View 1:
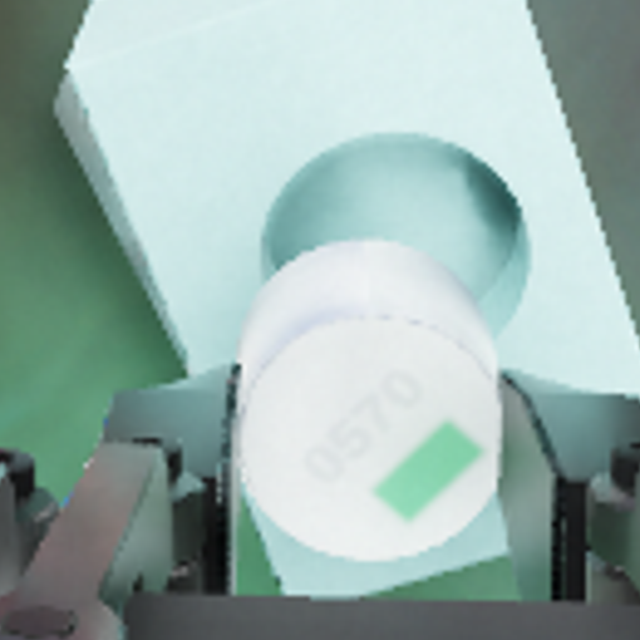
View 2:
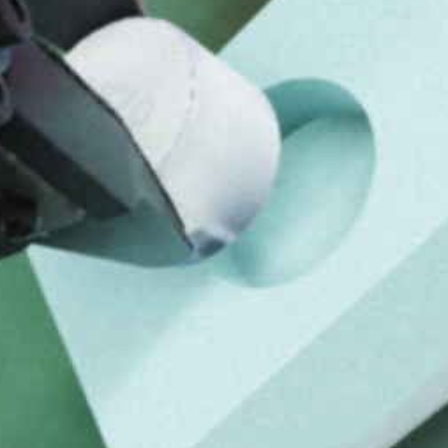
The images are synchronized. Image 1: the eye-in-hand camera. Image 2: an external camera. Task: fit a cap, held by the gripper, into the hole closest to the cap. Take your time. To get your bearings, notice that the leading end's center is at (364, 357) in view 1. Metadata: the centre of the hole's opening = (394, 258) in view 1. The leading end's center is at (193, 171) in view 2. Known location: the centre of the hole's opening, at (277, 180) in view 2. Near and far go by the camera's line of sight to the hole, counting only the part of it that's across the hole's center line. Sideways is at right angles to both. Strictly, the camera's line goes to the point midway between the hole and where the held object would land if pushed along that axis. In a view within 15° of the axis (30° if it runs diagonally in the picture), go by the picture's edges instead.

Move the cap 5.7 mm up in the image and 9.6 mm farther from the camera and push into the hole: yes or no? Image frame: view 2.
No. That move goes the wrong way. Swing the cap's back end 2° down in the image and 2° farther from the camera, pivoting on its leading end. Move the cap 5.7 mm up in the image and 9.6 mm closer to the camera. Then push it straight in.
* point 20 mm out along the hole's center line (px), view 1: (401, 331)
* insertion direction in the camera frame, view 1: [0.03, -0.30, 0.96]
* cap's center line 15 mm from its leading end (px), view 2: (133, 130)
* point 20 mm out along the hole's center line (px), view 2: (196, 127)
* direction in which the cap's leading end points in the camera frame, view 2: [0.56, 0.36, 0.75]
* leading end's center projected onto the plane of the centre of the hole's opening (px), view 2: (220, 187)
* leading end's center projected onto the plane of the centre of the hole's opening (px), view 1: (363, 332)
